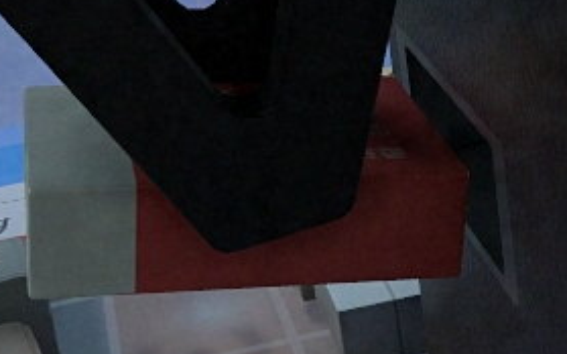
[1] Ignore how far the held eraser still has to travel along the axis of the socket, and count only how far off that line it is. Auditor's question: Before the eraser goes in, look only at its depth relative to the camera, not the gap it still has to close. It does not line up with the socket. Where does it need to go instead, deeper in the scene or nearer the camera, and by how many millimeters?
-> Deeper in the scene, 2 mm
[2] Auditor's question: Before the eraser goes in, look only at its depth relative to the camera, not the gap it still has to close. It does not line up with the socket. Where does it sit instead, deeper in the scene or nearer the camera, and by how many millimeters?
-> Nearer the camera, 2 mm
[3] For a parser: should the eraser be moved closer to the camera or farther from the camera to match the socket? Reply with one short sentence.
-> It should be moved farther from the camera.
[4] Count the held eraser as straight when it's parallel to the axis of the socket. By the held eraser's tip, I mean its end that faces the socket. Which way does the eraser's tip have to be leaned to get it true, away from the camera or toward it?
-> Toward
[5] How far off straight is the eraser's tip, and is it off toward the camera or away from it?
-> 5°, away from the camera
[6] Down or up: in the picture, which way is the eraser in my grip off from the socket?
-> down
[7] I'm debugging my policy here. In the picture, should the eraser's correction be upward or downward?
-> Upward
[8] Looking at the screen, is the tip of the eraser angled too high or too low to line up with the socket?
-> Too low
